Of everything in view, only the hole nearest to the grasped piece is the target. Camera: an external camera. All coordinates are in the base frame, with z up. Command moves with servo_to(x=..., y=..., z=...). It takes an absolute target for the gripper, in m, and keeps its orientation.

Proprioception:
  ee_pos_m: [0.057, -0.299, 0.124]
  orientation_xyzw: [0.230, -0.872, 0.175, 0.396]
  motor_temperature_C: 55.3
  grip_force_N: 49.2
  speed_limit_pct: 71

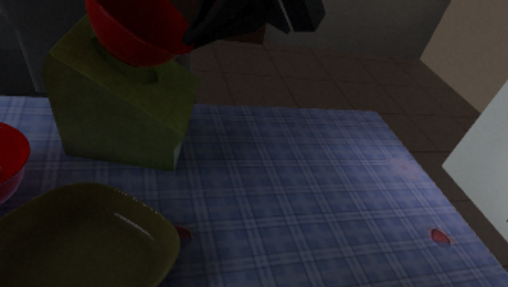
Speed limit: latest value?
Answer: 71%
